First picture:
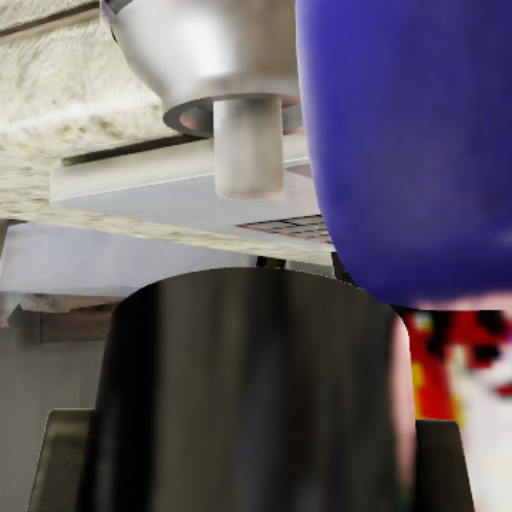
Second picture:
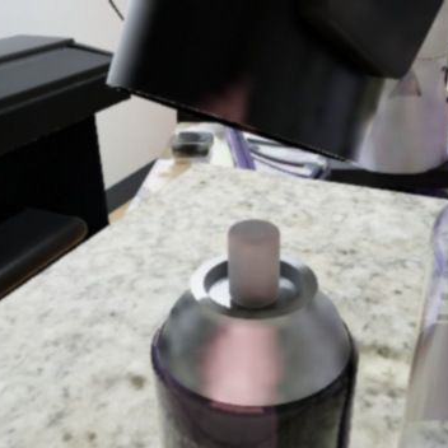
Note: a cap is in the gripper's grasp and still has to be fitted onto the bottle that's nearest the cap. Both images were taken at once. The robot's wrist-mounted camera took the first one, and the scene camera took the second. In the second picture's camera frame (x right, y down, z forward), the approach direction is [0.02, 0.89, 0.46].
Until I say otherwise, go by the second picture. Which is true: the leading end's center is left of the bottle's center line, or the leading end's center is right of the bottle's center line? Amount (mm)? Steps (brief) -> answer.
Leading end at (232, 126), bottle at (253, 228)
Gap along the axis ≈ 24.9 mm
Pushed straight on, it lands at (235, 236)
Its miss has a component of 18.8 px left
Scale that way ≈ 4.5 px/mm
Offset = 18.8 / 4.5 = 4.2 mm
Answer: 4.2 mm left

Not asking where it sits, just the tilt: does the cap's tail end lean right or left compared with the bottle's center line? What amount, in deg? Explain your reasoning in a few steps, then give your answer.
Leading end at (232, 126)
20 mm back along its center line: (264, 26)
If it were straight, that would be at (230, 20)
The difference has a component of 33.8 px right
At about 5.29 px/mm, that's 33.8 / 5.29 = 6.4 mm
Its tail end leans asin(6.4 / 20) = 19° that way, so its leading end points left
Answer: 19 degrees right

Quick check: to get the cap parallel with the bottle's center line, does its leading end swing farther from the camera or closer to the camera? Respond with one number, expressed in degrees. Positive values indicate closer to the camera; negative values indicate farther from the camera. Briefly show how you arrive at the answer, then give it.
If it were straight, the cap would be seen about 73° from end-on
It's seen about 91° from end-on
Its tail end leans 91 - 73 = 18° farther from the camera, so its leading end points closer to the camera
Answer: -18

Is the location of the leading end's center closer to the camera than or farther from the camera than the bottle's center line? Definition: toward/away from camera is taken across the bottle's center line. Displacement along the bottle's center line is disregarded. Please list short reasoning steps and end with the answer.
The second picture: leading end at (232, 126), bottle at (253, 228)
The first picture: leading end at (257, 343), bottle at (250, 196)
Let g be the gap along the axis, d the offset away from the second picture's camera, and s the offset to the right in the second picture
s ≈ -4.2 mm
In the second picture it looks 20.5 mm out along the axis: 0.89 g + 0.46 d + 0.01 s = 20.5
In the first picture it looks 0.3 mm across the axis (right is positive): -0.81 d + 0.58 s = 0.3
Solving: g = 24.8 mm, d = -3.4 mm
Answer: closer

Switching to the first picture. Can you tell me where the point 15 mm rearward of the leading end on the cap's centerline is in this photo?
(254, 428)

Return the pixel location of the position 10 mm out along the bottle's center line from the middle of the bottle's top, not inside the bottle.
(252, 254)

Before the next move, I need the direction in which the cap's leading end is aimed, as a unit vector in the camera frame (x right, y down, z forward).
[0.04, -0.79, 0.62]

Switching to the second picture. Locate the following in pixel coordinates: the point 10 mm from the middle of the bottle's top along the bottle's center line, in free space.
(253, 187)

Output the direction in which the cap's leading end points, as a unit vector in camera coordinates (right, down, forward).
[-0.31, 0.94, 0.15]

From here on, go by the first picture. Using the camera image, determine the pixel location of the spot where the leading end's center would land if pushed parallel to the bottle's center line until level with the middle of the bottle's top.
(252, 201)

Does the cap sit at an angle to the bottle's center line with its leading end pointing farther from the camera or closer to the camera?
farther

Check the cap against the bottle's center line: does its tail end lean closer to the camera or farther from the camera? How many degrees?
26 degrees closer
